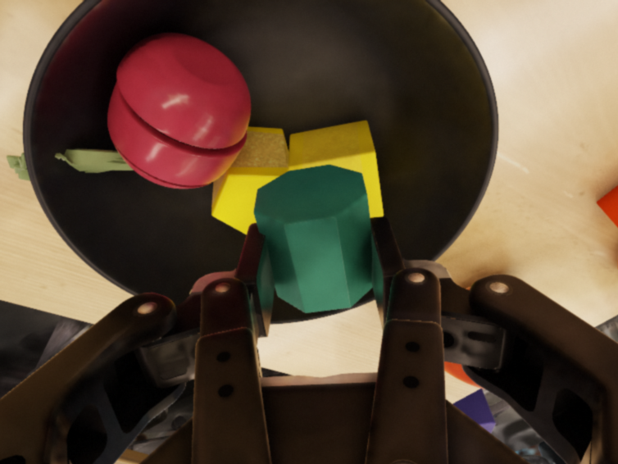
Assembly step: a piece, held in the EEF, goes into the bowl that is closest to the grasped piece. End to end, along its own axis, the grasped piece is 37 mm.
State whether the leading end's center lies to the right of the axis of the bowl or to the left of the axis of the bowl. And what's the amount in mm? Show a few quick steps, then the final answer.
Leading end at (317, 210), bowl at (276, 195)
Gap along the axis ≈ 5.3 mm
Pushed straight in, it lands at (315, 201)
Its miss has a component of 37.9 px right
Scale that way ≈ 2.55 px/mm
Offset = 37.9 / 2.55 = 14.9 mm
So: right, 14.9 mm
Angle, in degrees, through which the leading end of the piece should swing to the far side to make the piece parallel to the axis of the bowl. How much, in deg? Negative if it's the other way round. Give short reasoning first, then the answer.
Leading end at (317, 210)
30 mm back along its center line: (318, 256)
If it were straight, that would be at (327, 268)
The difference has a component of 12.0 px to the near side
At about 1.95 px/mm, that's 12.0 / 1.95 = 6.2 mm
Its tail end leans asin(6.2 / 30) = 12° that way, so its leading end points to the far side
So: -12
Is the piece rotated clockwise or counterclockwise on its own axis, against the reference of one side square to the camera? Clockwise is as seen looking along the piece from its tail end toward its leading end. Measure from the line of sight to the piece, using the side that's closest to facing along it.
counterclockwise
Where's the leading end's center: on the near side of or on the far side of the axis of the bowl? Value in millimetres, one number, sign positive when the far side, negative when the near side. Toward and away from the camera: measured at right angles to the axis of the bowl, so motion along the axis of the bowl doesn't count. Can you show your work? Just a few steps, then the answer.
Leading end at (317, 210), bowl at (276, 195)
Gap along the axis ≈ 5.3 mm
Pushed straight in, it lands at (315, 201)
Its miss has a component of 10.6 px to the far side
Scale that way ≈ 1.95 px/mm
Offset = 10.6 / 1.95 = 5.4 mm
So: 5.4
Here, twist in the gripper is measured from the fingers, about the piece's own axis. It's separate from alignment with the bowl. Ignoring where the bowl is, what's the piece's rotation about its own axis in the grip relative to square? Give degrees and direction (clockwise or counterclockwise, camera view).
5° counterclockwise
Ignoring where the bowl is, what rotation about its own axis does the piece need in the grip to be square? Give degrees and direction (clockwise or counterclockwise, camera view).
5° clockwise
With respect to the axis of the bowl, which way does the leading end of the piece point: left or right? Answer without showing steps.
right
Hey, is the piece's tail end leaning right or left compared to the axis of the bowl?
left
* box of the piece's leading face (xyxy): [284, 163, 346, 251]
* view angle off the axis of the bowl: 40°
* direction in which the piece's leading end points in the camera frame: [-0.01, -0.56, 0.83]
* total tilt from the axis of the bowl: 13°
